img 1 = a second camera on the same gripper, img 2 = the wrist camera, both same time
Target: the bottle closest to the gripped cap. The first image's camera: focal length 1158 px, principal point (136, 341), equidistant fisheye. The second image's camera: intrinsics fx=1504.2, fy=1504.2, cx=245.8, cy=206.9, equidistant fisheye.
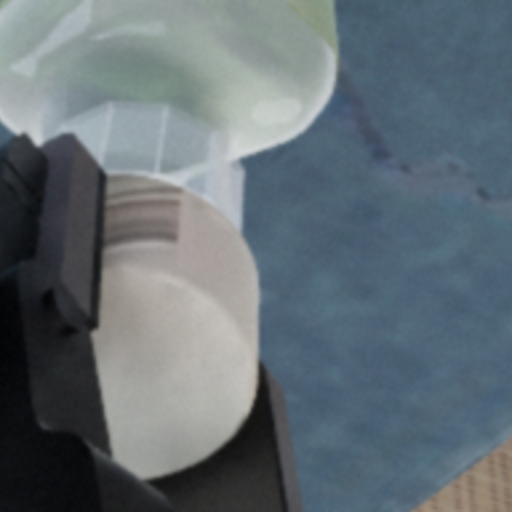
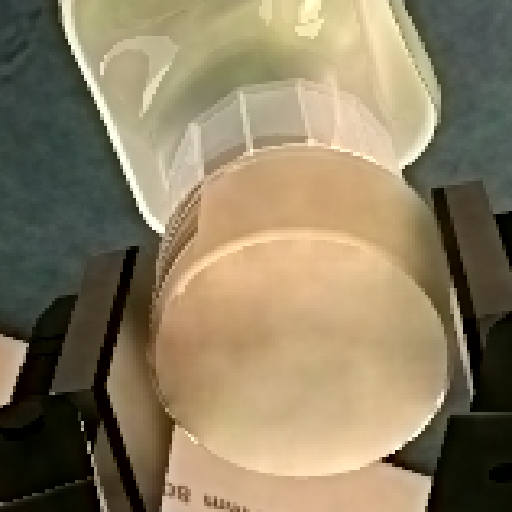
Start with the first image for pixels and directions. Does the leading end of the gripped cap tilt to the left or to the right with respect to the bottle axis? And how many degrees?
1 degree left
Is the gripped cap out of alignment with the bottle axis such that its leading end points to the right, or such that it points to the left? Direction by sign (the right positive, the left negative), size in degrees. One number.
-1
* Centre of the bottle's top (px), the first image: (129, 256)
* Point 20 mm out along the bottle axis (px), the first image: (113, 357)
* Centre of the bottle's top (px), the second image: (295, 243)
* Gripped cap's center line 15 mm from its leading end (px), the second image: (301, 340)
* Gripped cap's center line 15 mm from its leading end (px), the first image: (113, 358)
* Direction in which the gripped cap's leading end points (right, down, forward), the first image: [0.07, -0.62, 0.78]
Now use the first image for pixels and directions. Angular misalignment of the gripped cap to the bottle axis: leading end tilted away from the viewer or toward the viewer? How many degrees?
9 degrees away
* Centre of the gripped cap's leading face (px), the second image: (302, 276)
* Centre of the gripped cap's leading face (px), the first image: (122, 291)
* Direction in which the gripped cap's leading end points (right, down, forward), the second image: [0.04, -0.49, 0.87]
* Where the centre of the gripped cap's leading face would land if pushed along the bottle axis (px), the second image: (296, 244)
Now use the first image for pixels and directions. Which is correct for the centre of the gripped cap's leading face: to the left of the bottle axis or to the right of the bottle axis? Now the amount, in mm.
0 mm
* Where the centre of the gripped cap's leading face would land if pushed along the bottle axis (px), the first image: (127, 257)
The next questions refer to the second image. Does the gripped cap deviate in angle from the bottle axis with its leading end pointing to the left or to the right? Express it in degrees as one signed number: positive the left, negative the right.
-6
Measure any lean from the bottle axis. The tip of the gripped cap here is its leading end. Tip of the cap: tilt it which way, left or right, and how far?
6° to the left
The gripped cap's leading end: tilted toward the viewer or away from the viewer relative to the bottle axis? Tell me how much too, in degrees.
6 degrees away
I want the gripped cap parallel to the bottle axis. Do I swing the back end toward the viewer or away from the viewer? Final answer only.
Away
